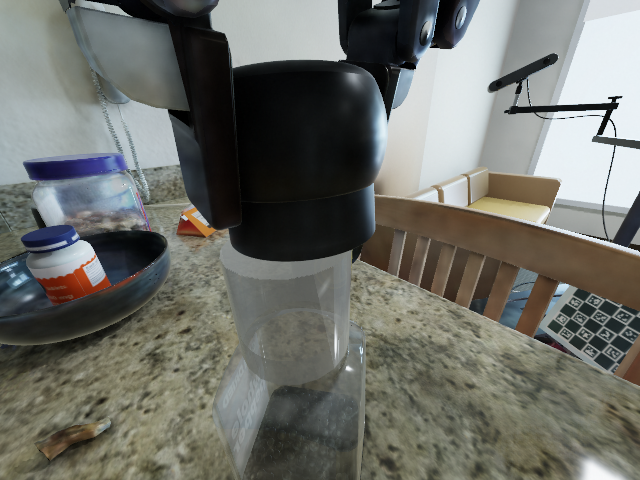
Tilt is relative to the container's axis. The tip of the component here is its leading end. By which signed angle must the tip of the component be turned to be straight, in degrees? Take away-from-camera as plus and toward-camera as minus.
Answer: +3°
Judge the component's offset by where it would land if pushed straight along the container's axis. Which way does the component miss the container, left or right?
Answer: right
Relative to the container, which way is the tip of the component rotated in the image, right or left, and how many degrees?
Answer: Right, 2 degrees
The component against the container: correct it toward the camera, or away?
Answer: toward the camera
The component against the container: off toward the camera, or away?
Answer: away
